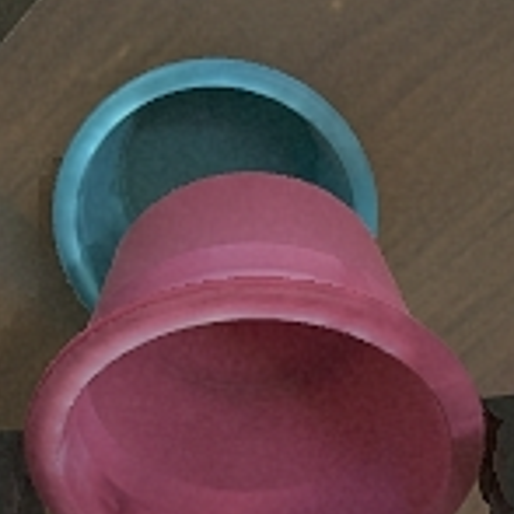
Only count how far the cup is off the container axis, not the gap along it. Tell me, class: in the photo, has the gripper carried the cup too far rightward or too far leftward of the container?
It has carried it too far rightward.
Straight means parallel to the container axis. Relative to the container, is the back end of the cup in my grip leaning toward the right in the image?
Yes
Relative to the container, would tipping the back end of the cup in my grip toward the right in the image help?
No
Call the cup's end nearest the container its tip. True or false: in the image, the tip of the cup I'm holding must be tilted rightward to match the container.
True
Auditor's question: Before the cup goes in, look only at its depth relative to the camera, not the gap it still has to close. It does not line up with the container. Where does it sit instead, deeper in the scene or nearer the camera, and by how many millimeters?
Nearer the camera, 1.4 mm
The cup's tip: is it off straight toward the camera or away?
Toward, by 14°.
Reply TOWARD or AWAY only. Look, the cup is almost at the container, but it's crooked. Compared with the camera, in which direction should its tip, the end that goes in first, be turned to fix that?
AWAY
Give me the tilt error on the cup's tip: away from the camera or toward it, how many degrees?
Toward the camera, 14°
